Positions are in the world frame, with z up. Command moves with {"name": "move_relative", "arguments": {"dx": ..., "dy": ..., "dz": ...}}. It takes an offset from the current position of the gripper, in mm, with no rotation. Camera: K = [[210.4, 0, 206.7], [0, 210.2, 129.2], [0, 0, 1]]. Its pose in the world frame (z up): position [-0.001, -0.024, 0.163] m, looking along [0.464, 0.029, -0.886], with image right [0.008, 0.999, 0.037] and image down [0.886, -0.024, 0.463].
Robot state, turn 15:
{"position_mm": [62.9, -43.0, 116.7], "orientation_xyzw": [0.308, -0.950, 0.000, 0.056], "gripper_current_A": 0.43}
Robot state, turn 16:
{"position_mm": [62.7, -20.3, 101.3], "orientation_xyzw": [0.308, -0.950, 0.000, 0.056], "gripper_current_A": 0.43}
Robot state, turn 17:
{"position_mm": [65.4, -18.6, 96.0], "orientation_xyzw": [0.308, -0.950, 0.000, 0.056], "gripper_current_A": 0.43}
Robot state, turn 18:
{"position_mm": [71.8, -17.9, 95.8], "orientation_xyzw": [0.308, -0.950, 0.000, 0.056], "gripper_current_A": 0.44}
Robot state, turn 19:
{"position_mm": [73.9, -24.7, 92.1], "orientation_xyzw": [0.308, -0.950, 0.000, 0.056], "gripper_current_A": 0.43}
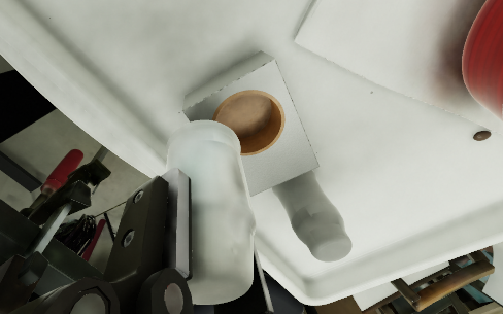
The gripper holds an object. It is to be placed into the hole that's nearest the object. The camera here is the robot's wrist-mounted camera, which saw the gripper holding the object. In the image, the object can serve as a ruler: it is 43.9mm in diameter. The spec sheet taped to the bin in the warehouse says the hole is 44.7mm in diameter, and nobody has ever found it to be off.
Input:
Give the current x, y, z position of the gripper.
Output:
[73.9, -24.7, 92.1]

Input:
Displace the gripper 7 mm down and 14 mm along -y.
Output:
{"name": "move_relative", "arguments": {"dx": 0.0, "dy": -14.0, "dz": -7.0}}

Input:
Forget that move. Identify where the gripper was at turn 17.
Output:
[65.4, -18.6, 96.0]
